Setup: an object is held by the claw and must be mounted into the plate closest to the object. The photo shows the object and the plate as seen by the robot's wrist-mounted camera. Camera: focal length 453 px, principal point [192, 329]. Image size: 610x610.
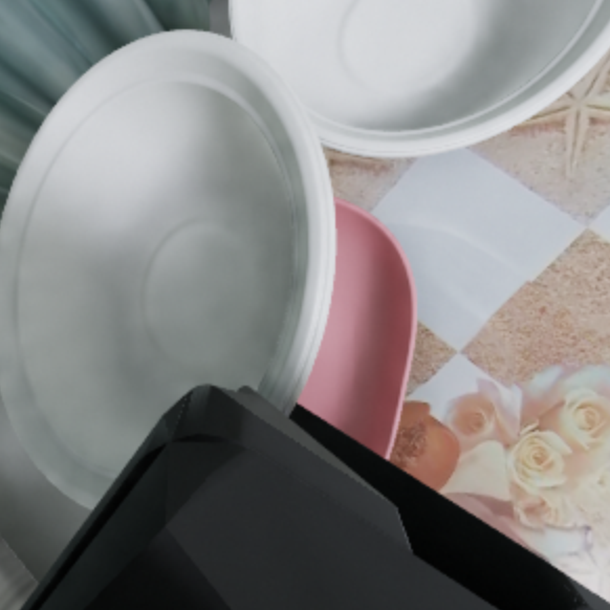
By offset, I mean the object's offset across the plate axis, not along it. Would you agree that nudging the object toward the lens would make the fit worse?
No
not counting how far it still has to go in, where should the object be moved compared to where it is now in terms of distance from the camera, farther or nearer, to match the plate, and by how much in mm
nearer, 1 mm
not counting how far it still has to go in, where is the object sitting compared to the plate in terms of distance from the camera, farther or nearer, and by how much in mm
farther, 1 mm
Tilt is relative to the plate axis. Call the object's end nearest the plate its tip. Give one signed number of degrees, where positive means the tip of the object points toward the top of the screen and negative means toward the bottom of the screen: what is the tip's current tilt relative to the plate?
-5
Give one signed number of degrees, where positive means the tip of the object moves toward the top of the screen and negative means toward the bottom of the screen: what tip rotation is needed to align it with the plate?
5
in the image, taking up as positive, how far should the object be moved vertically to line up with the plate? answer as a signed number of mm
-23 mm
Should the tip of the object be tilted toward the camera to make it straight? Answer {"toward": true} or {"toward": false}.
{"toward": false}
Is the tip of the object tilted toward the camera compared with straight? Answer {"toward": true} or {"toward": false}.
{"toward": true}
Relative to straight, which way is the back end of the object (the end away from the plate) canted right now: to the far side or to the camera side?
Far side
